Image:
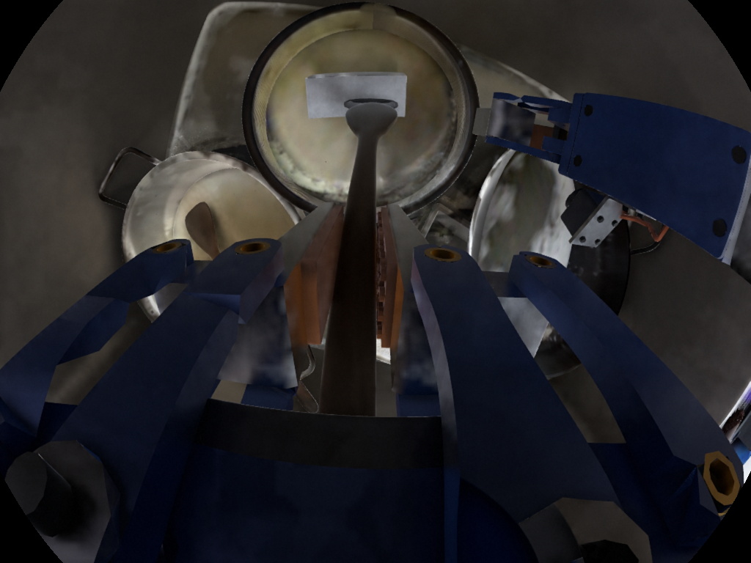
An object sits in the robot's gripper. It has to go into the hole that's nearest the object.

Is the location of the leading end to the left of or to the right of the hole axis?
right
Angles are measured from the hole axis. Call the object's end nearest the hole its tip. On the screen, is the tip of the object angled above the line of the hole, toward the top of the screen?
Yes
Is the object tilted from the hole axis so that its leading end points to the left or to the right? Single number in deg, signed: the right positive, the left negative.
1
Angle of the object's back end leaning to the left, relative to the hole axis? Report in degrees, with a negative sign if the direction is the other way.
1
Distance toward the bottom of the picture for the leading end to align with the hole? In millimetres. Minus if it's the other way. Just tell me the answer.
-0.1
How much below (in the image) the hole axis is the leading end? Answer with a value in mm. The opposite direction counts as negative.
0.1
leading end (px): (372, 104)
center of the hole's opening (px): (370, 104)
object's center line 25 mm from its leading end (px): (371, 113)
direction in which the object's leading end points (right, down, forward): [0.02, -0.78, 0.63]
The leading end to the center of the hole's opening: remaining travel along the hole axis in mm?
Unclear from nearly end-on: roughly 0 to 10 mm. A look from the side would settle it.
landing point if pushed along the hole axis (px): (372, 104)
